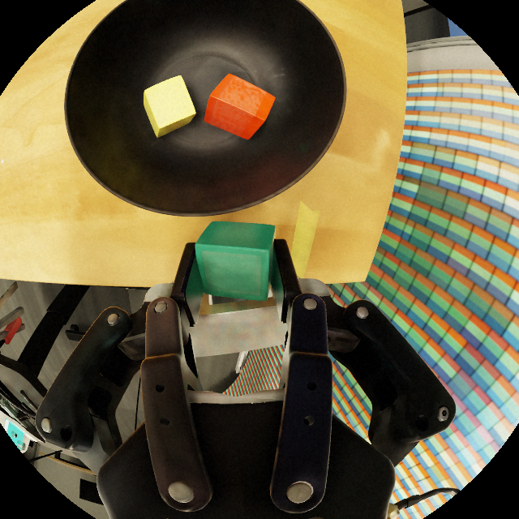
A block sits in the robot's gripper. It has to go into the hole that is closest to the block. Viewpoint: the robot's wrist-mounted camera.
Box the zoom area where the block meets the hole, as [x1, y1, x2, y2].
[190, 200, 340, 350]
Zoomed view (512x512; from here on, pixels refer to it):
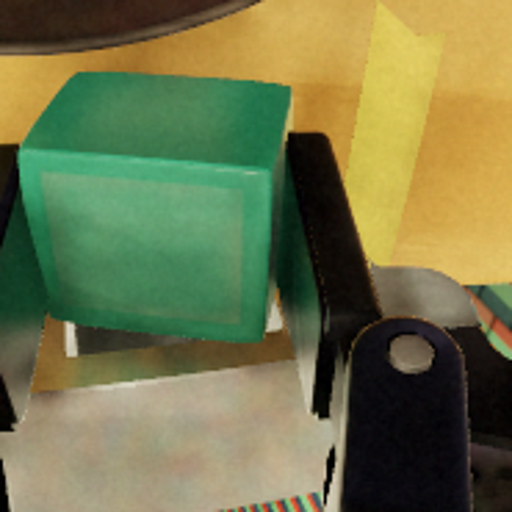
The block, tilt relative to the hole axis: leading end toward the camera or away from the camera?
Away
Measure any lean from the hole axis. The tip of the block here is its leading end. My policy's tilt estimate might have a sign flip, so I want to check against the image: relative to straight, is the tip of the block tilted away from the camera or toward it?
The tip is tilted away from the camera.
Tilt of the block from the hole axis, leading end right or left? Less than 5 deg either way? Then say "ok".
ok
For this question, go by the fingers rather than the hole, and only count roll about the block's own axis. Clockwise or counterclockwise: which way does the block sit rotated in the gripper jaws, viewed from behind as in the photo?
Clockwise
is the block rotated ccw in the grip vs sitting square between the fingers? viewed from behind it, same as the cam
no
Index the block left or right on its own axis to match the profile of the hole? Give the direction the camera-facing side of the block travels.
Right
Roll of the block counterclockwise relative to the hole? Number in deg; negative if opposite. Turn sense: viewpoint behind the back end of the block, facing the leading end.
-19
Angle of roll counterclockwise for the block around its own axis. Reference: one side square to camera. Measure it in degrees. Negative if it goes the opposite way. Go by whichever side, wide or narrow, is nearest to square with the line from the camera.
-11
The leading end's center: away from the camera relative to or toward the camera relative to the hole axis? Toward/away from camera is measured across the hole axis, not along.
Toward
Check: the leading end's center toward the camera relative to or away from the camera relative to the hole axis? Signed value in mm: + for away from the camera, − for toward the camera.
-3.3
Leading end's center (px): (170, 289)
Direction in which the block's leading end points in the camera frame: [-0.04, 0.80, 0.60]
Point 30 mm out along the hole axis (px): (164, 136)
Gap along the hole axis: 4.4 mm
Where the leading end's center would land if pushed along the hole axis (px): (171, 310)
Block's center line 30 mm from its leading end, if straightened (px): (164, 117)
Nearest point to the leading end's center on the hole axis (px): (169, 278)
